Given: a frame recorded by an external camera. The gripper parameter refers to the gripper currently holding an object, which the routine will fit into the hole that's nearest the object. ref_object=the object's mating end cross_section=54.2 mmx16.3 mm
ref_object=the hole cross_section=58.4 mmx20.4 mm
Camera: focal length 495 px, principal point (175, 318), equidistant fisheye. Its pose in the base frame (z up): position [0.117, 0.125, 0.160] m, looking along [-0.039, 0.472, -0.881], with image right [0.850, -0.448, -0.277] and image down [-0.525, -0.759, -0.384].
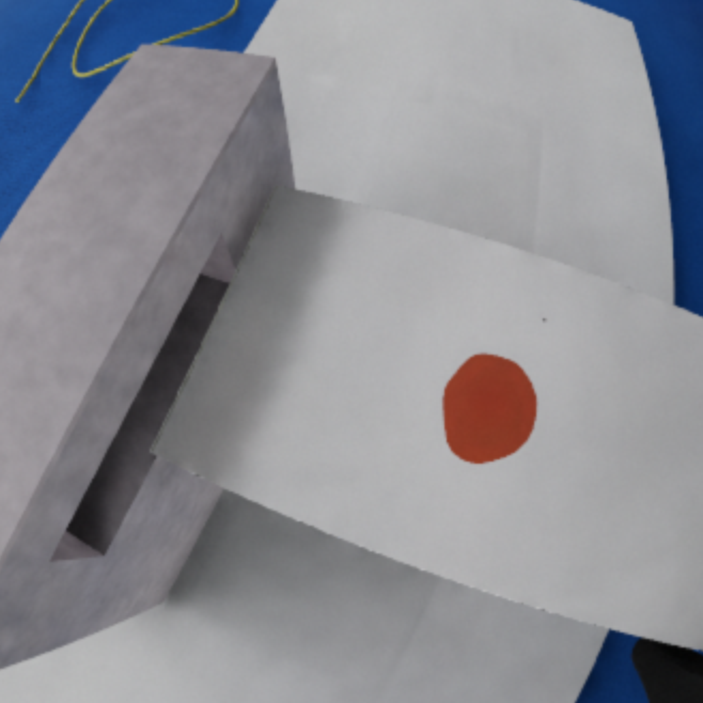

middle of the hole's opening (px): (158, 408)
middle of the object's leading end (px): (228, 324)
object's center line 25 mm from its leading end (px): (356, 368)
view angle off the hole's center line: 68.1°
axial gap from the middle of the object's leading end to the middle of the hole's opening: 2.1 mm
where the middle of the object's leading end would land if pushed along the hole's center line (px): (218, 320)
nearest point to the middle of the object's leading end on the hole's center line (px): (169, 413)
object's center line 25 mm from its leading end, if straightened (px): (355, 373)

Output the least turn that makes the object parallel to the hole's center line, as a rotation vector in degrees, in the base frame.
[3, 2, -1]

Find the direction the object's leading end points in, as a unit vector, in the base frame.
[-0.58, 0.81, -0.06]

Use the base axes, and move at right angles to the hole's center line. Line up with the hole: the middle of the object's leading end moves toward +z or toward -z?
+z

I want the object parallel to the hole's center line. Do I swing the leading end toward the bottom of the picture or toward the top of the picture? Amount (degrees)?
1.7° up

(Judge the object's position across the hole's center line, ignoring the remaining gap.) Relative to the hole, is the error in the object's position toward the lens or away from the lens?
Away from the lens

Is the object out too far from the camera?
Yes

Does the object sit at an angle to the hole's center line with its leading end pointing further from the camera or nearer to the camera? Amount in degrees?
3.2° further

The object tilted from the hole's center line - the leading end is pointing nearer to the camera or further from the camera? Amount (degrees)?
3.2° further
